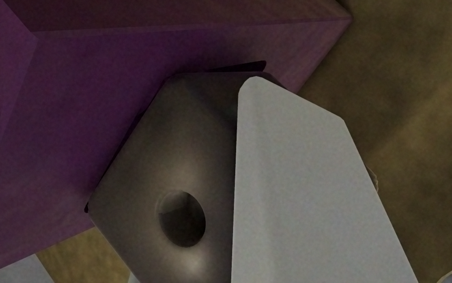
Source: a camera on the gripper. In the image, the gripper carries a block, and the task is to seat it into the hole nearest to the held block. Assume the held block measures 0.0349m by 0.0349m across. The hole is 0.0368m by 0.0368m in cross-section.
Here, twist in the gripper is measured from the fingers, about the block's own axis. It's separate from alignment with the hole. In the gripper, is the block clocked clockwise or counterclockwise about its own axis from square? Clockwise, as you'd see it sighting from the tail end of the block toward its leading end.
Clockwise
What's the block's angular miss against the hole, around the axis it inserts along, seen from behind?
7 degrees clockwise
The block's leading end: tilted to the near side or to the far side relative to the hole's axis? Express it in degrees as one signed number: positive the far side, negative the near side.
+1
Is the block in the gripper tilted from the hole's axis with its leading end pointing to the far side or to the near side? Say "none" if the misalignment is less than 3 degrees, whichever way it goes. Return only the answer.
none
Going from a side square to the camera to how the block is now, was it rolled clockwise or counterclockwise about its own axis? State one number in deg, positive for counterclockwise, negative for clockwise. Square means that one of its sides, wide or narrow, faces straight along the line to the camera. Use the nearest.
+31
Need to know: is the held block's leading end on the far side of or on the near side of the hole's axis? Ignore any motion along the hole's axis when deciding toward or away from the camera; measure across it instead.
Near side
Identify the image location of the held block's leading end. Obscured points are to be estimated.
(177, 132)
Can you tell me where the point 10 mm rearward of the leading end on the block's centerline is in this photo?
(209, 167)
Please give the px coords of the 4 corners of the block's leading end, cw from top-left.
(167, 66), (264, 66), (183, 174), (76, 207)
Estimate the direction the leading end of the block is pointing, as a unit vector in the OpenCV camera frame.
[-0.66, -0.69, 0.30]
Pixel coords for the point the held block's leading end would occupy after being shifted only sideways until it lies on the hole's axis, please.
(182, 137)
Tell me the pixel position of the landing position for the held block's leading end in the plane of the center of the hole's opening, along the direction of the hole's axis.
(174, 129)
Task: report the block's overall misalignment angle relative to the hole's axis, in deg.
1
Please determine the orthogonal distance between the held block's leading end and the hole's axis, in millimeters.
4.4
